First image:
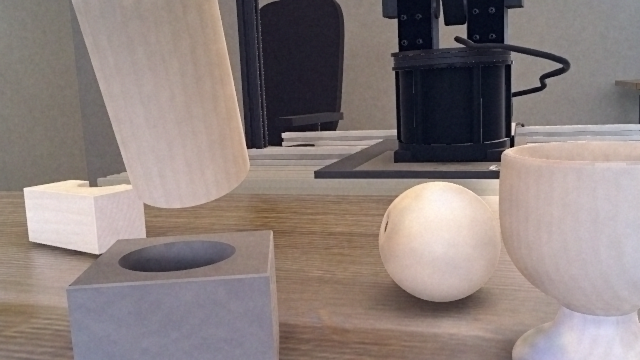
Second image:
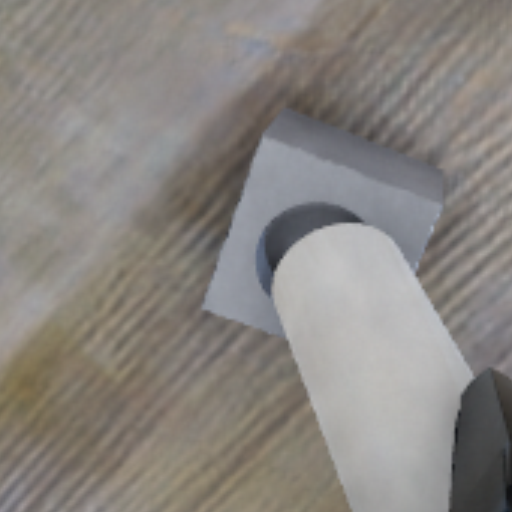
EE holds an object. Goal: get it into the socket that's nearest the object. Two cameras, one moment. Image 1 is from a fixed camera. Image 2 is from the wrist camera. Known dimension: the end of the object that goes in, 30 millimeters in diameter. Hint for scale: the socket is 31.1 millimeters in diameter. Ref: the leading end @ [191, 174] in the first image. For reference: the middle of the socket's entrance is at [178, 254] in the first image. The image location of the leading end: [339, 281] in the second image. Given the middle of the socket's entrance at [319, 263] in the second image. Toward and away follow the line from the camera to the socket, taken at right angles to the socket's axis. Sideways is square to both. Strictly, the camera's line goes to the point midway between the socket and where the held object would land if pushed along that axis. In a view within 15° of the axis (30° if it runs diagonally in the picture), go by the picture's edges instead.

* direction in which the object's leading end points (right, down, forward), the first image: [0.11, 0.83, 0.54]
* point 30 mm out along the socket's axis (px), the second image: [302, 309]
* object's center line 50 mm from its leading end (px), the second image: [408, 426]
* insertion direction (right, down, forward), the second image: [-0.04, -0.32, 0.95]
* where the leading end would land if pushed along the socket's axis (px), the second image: [349, 248]
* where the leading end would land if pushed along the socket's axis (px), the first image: [198, 258]

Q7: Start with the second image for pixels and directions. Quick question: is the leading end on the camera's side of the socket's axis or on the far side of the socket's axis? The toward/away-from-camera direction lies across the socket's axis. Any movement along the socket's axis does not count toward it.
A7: camera's side

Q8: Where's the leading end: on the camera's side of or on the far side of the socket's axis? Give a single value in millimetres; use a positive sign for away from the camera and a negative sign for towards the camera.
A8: -6.0

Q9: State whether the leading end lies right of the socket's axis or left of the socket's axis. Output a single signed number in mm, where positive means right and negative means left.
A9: +5.8

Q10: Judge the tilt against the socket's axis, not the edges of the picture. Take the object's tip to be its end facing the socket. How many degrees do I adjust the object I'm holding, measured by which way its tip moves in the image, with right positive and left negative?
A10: 23.4°

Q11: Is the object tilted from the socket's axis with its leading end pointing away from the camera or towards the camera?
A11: towards

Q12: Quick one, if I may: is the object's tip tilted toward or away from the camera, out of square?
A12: Toward
